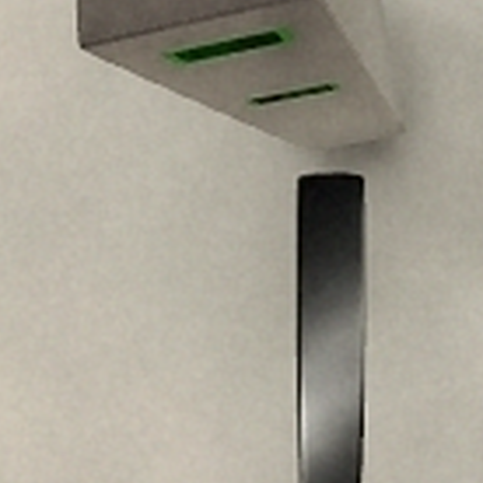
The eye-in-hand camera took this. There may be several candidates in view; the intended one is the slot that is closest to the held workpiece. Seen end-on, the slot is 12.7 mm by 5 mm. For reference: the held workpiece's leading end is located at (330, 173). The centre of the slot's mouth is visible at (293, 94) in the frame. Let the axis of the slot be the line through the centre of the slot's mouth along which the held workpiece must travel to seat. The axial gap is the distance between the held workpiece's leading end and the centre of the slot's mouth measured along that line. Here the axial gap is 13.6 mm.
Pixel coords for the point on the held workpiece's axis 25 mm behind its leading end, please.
(329, 318)
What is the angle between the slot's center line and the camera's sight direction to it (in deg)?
78 degrees
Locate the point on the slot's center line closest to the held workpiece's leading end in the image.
(305, 176)
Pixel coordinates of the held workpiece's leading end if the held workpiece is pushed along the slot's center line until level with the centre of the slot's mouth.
(317, 93)
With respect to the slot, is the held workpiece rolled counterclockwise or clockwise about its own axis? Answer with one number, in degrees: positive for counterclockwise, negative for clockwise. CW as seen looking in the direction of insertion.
-21
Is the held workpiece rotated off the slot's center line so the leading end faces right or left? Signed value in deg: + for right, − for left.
9
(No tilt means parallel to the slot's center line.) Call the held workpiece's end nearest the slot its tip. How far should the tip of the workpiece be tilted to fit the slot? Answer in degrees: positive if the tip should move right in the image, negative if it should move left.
-9°
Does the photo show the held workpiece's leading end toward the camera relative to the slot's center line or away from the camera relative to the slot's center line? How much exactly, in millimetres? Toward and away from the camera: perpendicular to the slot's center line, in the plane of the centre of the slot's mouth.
Hard to tell from this view: somewhere between 6 mm toward and 7 mm away. A closer look or another angle would help.
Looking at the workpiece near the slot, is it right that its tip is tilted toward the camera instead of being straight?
Yes
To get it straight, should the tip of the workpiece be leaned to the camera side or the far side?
Lean it 12° to the far side.
